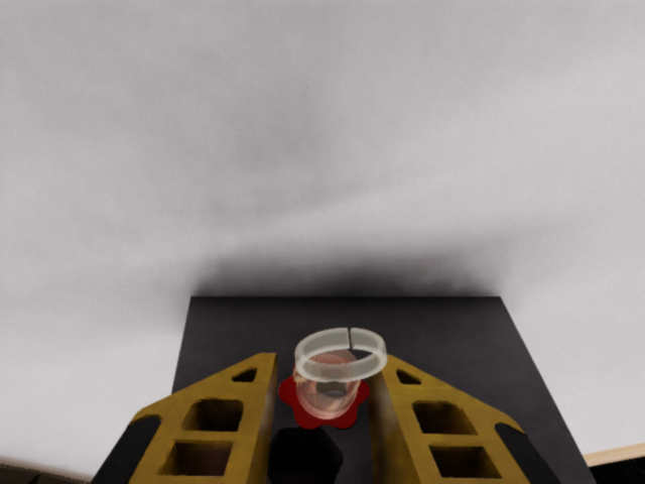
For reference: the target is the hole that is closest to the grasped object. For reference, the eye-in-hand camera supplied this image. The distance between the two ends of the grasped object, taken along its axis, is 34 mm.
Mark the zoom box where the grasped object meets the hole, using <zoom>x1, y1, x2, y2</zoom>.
<zoom>110, 154, 440, 484</zoom>
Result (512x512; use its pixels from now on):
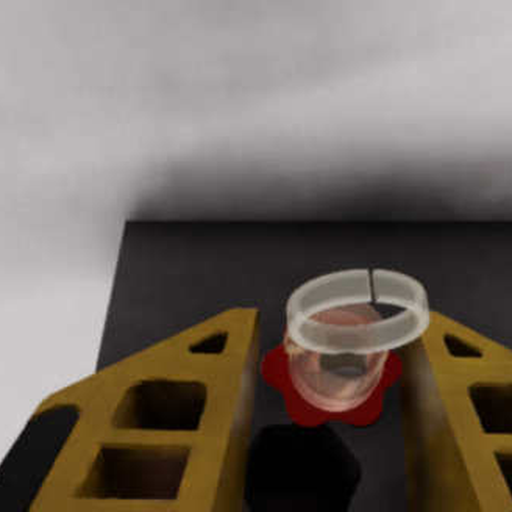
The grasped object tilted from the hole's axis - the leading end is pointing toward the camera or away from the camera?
Away
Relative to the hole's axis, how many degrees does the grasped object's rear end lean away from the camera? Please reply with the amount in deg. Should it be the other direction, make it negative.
-9
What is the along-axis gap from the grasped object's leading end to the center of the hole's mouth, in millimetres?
28
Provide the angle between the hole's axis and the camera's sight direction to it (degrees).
22
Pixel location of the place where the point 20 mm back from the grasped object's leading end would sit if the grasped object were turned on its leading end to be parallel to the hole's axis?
x=341, y=305
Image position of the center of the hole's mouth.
x=297, y=473
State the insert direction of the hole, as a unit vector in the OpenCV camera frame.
[-0.09, 0.75, 0.65]
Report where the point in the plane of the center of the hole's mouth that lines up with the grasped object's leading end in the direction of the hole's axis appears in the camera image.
x=318, y=442
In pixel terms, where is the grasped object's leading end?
x=330, y=372
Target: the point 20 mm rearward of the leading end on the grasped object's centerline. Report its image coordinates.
x=353, y=325
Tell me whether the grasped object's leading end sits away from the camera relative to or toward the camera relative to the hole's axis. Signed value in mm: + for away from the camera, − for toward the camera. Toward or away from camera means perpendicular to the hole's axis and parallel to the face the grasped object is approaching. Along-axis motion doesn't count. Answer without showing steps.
+7
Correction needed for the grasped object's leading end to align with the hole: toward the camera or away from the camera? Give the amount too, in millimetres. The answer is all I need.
7 mm toward
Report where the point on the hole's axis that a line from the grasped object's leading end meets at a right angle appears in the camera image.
x=307, y=405
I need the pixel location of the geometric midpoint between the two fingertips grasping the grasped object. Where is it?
x=333, y=333
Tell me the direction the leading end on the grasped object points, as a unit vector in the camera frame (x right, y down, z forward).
[-0.17, 0.63, 0.76]
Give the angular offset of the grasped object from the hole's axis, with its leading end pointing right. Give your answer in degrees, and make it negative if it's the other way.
-6
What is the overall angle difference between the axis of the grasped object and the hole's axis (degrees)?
10
